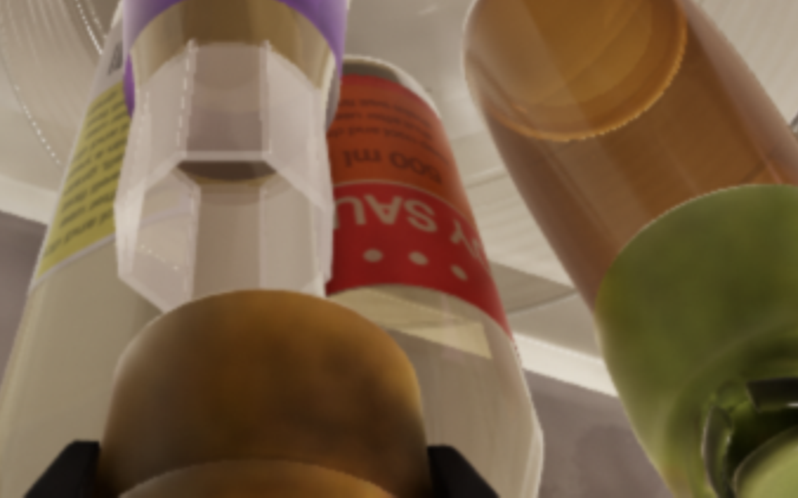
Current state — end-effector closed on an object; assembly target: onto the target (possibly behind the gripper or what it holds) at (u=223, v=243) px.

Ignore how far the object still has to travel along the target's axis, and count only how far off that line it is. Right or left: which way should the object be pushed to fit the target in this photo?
It should be pushed to the left.
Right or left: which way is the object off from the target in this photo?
It's off to the right.
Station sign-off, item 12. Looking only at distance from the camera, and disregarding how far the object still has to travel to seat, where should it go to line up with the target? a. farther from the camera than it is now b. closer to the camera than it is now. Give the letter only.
b
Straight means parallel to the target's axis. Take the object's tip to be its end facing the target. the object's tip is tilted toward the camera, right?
yes
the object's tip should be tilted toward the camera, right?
no
